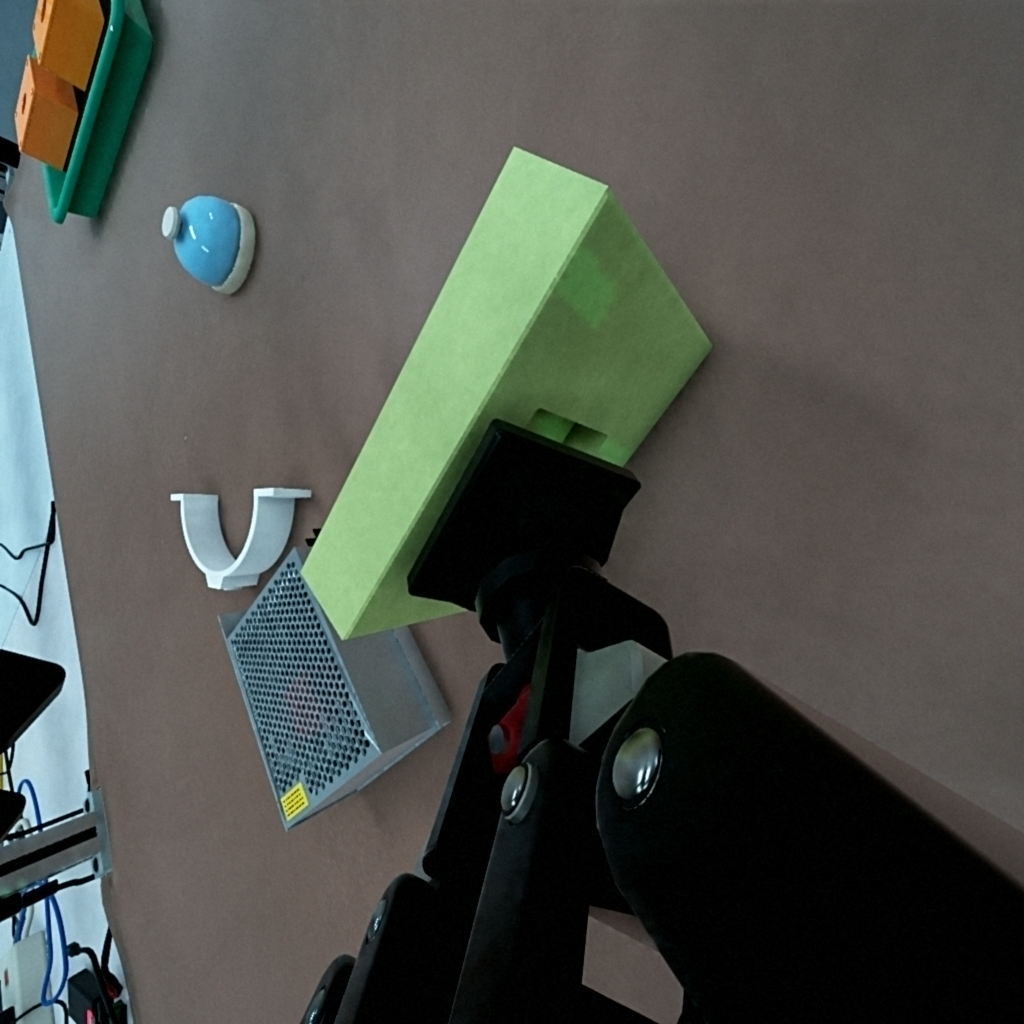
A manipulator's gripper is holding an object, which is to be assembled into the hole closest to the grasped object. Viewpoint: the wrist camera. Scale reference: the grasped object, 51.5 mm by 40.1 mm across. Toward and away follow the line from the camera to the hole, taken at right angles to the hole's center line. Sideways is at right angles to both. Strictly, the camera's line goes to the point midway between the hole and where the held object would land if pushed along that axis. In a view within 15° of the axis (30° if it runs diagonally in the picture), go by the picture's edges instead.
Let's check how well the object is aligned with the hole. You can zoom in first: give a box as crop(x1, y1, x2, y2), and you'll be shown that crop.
crop(290, 160, 870, 740)
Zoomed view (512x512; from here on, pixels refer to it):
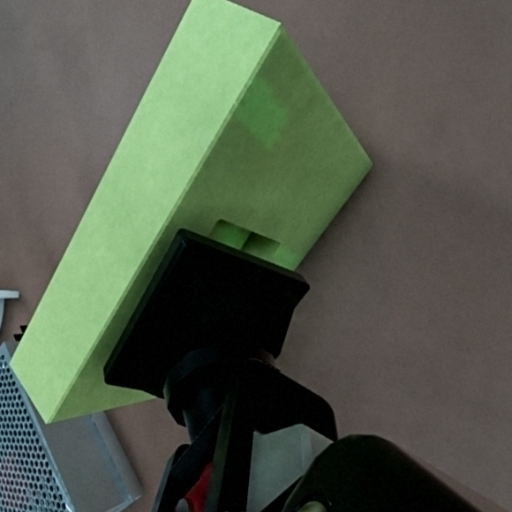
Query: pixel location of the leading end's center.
(199, 322)
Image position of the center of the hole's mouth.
(208, 299)
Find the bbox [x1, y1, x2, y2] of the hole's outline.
[126, 217, 281, 363]
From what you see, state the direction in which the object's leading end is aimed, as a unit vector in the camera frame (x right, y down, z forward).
[-0.21, -0.63, 0.75]
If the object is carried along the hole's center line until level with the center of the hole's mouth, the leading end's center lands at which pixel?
(171, 294)
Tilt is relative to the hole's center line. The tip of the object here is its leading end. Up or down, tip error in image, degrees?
Up 17°
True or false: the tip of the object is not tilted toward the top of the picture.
False
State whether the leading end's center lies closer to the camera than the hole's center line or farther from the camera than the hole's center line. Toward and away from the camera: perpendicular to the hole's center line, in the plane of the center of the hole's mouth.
closer
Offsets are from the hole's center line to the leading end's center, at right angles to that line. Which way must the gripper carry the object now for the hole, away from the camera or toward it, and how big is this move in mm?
Away from the camera, 20.7 mm.
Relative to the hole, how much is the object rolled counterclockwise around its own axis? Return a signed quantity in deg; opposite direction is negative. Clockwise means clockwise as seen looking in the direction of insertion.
+8
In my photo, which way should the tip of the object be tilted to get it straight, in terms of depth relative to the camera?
Toward the camera
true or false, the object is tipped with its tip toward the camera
false
